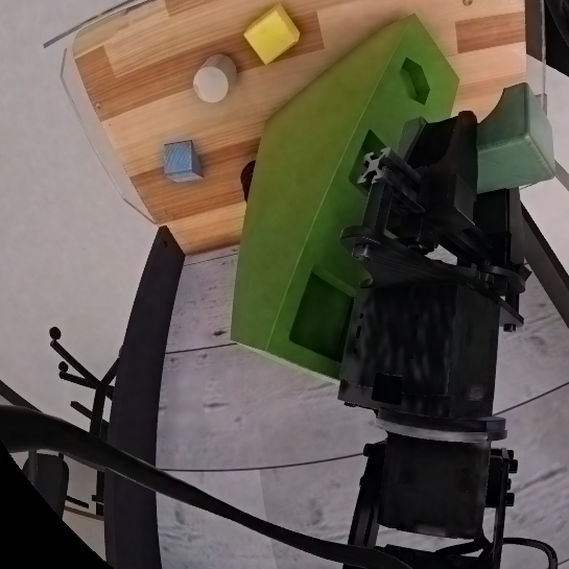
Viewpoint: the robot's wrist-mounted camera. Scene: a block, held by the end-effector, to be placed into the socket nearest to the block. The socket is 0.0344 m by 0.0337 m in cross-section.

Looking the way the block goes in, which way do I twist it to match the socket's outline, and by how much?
Clockwise, 5°
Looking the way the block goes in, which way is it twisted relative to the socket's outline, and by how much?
Counterclockwise, 5°
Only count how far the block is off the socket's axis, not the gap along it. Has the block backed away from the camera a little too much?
No
